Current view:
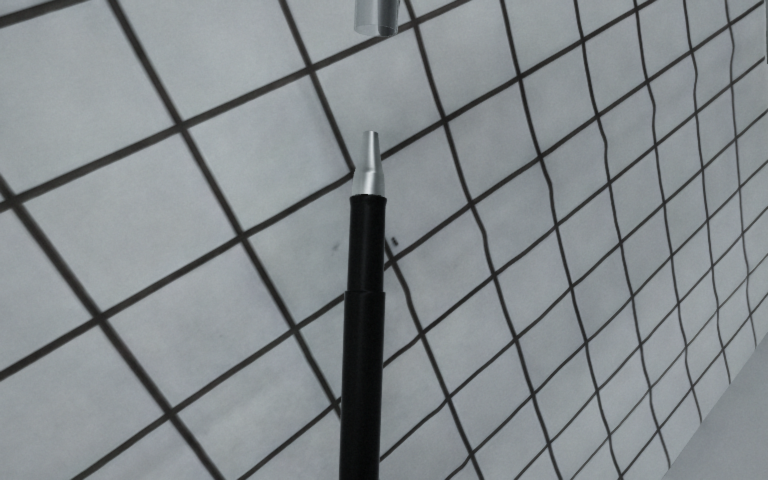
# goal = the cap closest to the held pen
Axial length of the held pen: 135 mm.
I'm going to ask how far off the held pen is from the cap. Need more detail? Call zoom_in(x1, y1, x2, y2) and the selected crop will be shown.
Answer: zoom_in(260, 0, 570, 310)
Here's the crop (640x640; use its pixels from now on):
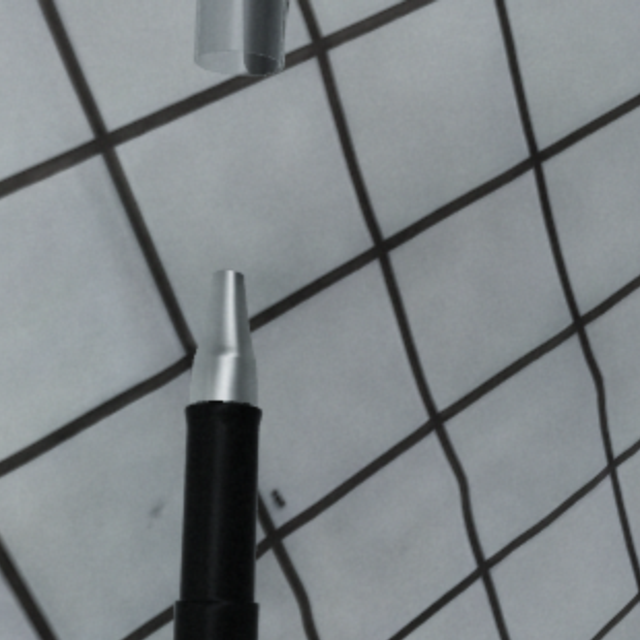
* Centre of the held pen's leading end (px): (228, 272)
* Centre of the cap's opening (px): (238, 63)
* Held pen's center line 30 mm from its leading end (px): (219, 540)
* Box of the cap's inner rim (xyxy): [197, 51, 280, 74]
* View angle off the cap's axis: 75.8°
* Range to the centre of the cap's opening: 12.0 cm
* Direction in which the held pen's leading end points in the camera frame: [0.03, -1.00, 0.07]
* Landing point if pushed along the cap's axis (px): (238, 67)
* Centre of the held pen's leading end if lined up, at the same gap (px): (228, 271)
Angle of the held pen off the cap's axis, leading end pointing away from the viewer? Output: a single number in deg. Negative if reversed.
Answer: 12.5
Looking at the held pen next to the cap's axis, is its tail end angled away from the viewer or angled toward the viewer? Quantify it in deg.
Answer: Toward, 12.5°
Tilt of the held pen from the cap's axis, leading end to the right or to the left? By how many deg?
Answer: Left, 0.9°
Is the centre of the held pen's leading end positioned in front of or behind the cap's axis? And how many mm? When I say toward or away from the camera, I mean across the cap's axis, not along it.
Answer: Behind, 1.6 mm
